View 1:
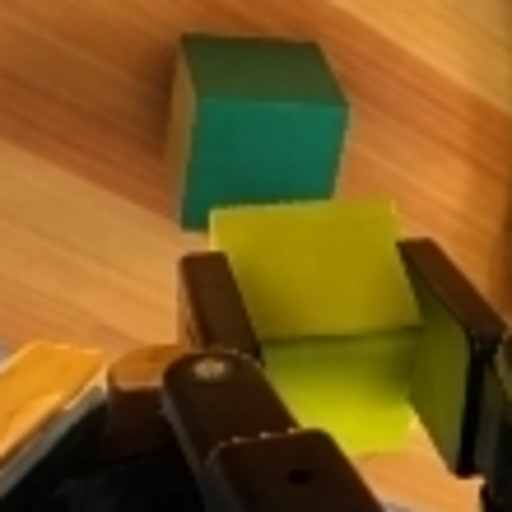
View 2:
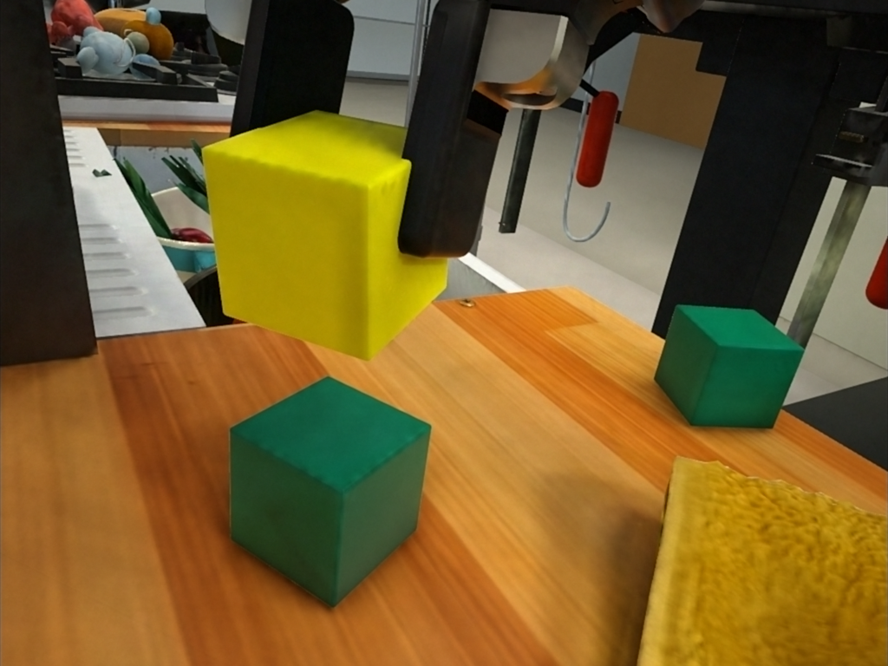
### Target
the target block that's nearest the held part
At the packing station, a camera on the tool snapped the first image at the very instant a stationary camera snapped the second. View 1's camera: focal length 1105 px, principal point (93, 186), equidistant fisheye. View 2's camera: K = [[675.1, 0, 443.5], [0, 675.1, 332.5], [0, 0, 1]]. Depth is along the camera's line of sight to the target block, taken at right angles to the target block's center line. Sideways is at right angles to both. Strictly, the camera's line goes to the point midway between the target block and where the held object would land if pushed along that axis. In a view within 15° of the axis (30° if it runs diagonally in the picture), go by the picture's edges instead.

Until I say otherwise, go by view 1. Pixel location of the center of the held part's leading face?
(296, 267)

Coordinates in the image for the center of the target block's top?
(264, 170)

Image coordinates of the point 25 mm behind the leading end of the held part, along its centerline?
(322, 380)

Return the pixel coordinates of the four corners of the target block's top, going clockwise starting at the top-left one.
(196, 97), (354, 105), (325, 237), (178, 233)

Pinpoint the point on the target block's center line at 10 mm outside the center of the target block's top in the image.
(274, 199)

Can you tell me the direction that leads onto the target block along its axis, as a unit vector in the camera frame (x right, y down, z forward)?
[-0.04, -0.53, 0.85]

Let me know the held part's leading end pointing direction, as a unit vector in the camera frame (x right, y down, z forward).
[-0.03, -0.63, 0.78]

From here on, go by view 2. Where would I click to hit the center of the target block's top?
(334, 425)

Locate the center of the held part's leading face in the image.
(340, 301)

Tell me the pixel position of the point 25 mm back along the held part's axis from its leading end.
(336, 166)

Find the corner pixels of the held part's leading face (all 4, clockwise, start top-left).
(221, 315), (318, 253), (447, 288), (369, 364)

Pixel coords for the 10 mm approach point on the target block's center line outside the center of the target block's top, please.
(337, 383)

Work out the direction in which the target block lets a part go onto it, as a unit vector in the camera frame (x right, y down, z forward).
[-0.13, 0.89, 0.44]

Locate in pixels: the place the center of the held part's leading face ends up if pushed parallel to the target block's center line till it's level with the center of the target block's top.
(331, 430)

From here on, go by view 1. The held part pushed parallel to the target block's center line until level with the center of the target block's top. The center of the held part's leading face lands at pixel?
(267, 178)

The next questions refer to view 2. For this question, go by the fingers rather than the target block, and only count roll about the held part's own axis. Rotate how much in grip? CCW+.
-2°

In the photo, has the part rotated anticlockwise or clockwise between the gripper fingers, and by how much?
It has rotated 2° anticlockwise between the fingers.

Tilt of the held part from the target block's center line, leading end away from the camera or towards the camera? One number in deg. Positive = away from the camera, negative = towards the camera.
5

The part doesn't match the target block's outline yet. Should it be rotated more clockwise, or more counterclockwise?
It should be rotated more clockwise.

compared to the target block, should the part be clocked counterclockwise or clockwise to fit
clockwise

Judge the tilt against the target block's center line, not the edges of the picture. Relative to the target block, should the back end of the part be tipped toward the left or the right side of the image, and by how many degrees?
Toward the right side, 5 degrees

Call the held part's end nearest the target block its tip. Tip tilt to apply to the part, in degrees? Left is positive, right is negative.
+5°

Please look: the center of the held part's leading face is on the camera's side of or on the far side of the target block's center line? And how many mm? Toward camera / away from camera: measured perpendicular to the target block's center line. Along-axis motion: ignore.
Camera's side, 1.8 mm

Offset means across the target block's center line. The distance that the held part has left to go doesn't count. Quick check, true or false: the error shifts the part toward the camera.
True

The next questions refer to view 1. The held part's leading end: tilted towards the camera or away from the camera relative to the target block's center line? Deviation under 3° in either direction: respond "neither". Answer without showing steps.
Towards
